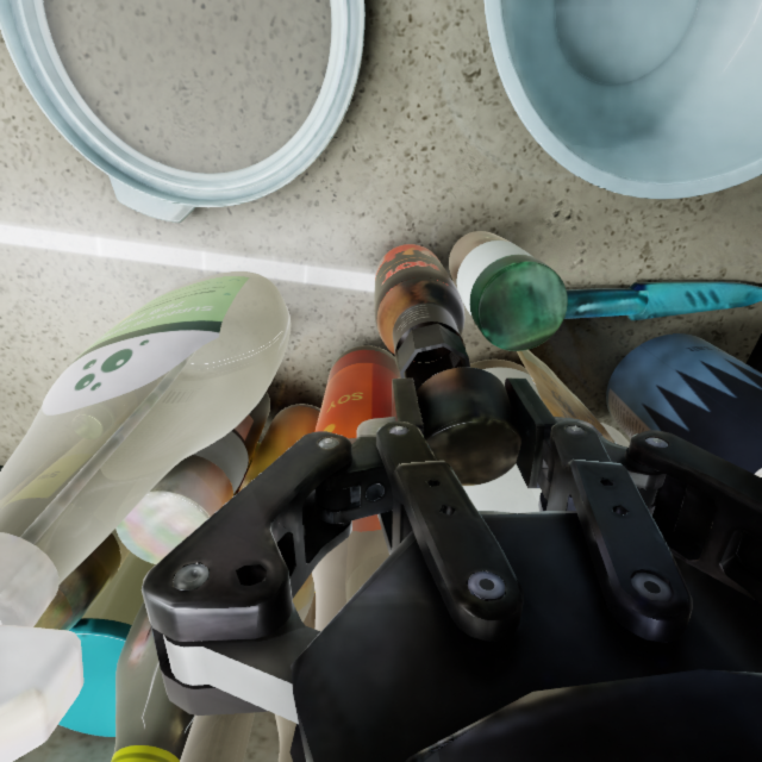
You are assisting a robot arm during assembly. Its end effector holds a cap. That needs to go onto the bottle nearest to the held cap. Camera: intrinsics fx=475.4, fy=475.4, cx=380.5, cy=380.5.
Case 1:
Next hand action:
Tilt the cap's tail end 4° to the right and 15° nearer to the camera, pivoting on its leading end. Shift the cap 0.0053 m to the left and 0.0058 m nearer to the camera. Then guide it straight on.
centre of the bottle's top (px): [436, 377]
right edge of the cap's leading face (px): [506, 392]
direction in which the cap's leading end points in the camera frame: [-0.01, -0.66, 0.75]
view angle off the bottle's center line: 26°
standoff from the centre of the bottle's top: 0.0135 m
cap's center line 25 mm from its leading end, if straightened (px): [471, 441]
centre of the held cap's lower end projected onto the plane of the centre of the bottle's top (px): [453, 385]
